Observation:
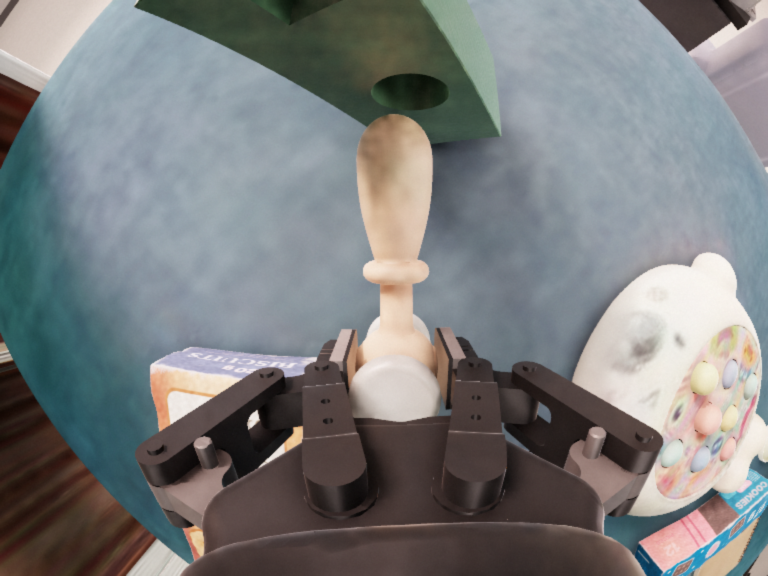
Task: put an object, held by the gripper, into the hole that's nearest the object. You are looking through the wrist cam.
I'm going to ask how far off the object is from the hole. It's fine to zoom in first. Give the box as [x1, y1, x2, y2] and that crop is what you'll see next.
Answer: [230, 20, 600, 390]
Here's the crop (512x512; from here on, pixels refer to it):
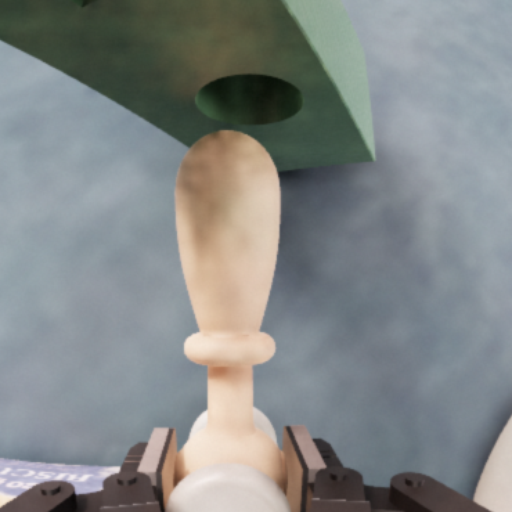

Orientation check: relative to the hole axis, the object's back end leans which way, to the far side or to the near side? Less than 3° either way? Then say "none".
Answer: Far side

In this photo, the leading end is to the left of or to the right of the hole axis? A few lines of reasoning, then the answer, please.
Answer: Leading end at [226, 132], hole at [249, 102]
Gap along the axis ≈ 9.4 mm
Pushed straight in, it lands at [226, 106]
Its miss has a component of 23.2 px left
Scale that way ≈ 3.27 px/mm
Offset = 23.2 / 3.27 = 7.1 mm
=> Left

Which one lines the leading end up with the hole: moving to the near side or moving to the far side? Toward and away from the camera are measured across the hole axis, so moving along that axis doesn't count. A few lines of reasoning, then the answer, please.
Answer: Leading end at [226, 132], hole at [249, 102]
Gap along the axis ≈ 9.4 mm
Pushed straight in, it lands at [226, 106]
Its miss has a component of 4.4 px to the far side
Scale that way ≈ 1.52 px/mm
Offset = 4.4 / 1.52 = 2.9 mm
=> Near side

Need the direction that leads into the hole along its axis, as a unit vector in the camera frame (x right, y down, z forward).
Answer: [0.01, -1.00, -0.05]

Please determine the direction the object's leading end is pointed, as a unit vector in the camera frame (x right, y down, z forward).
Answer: [-0.01, -0.98, -0.19]

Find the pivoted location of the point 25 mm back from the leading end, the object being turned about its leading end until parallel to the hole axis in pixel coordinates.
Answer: [225, 208]

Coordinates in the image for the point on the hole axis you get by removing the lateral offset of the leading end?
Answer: [249, 128]

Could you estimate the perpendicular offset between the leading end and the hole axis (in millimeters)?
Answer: 7.7 mm
